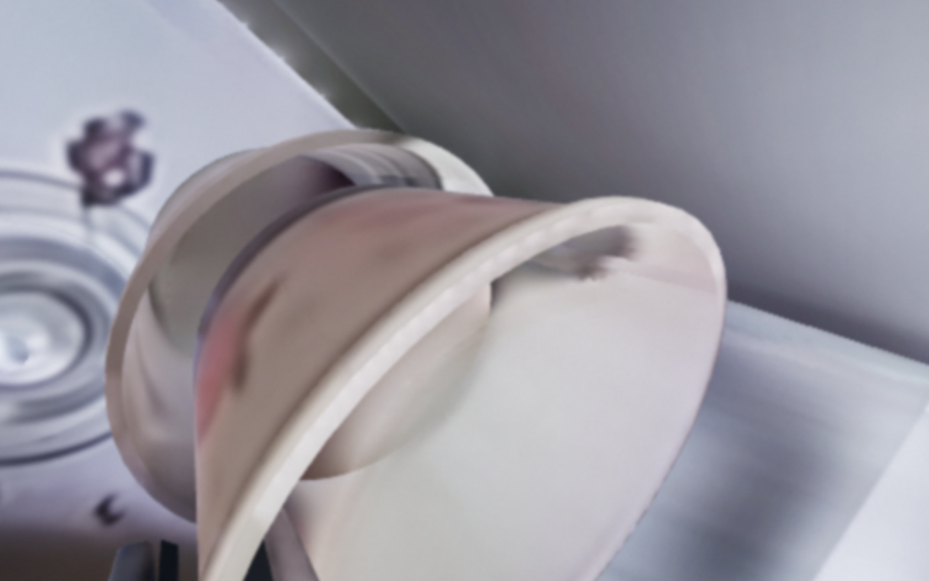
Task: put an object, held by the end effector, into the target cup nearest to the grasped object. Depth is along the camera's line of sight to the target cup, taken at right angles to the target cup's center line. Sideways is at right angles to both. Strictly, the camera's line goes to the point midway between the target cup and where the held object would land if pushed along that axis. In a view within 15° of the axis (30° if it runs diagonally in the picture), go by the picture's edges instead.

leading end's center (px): [362, 340]
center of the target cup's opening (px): [361, 355]
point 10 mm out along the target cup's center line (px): [377, 372]
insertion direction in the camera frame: [-0.53, -0.34, 0.78]
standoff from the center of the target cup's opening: 3 mm
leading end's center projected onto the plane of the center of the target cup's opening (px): [358, 336]
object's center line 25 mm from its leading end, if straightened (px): [410, 386]

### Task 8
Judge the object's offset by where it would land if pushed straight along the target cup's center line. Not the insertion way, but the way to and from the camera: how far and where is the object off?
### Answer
6 mm too close to the camera

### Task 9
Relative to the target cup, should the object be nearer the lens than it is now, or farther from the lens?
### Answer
Farther

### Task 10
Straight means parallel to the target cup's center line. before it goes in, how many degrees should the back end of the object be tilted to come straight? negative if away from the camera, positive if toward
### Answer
+2°

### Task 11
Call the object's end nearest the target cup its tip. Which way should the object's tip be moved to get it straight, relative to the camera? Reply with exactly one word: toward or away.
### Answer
away

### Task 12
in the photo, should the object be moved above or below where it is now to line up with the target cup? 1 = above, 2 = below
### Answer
2

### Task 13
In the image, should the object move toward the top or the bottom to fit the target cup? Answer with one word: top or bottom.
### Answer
bottom

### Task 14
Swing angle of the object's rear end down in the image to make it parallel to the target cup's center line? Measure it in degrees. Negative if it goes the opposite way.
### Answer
-1
